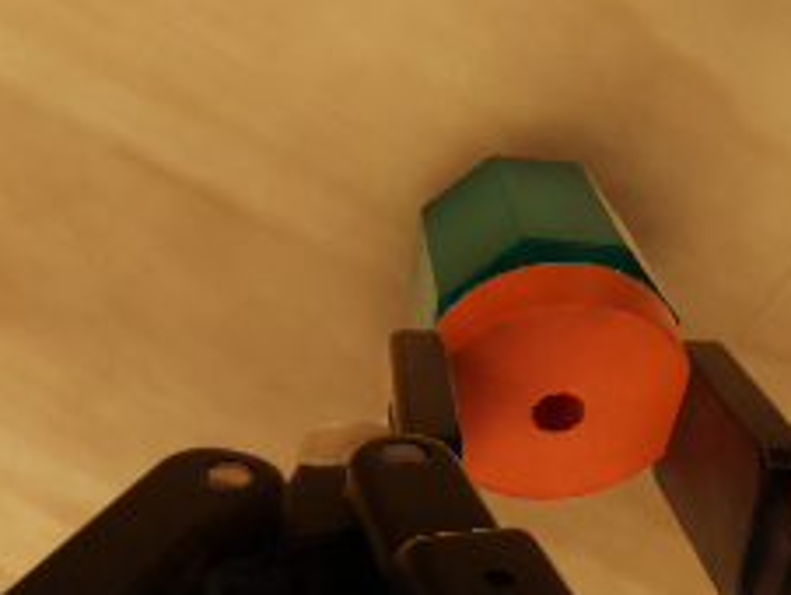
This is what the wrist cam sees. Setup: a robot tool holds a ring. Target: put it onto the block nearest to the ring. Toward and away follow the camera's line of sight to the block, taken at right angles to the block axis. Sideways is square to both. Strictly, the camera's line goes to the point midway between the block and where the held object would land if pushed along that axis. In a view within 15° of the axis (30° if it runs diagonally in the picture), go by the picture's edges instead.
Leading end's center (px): [548, 364]
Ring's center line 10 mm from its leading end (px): [558, 411]
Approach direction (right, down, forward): [0.01, -0.50, 0.87]
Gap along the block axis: 10.4 mm
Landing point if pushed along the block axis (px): [536, 331]
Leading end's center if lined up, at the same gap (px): [561, 389]
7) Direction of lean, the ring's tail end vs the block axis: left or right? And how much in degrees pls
Left, 5.0 degrees
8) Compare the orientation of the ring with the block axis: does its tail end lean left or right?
Left
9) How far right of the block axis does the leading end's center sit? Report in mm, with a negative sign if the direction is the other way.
-0.6
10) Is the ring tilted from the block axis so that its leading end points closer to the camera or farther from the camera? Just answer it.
Closer
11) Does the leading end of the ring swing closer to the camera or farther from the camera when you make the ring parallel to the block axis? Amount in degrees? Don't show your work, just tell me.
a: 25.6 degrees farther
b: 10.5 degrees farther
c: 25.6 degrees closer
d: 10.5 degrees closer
b
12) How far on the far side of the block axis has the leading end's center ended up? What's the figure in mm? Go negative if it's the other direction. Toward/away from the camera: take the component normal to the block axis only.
-4.7
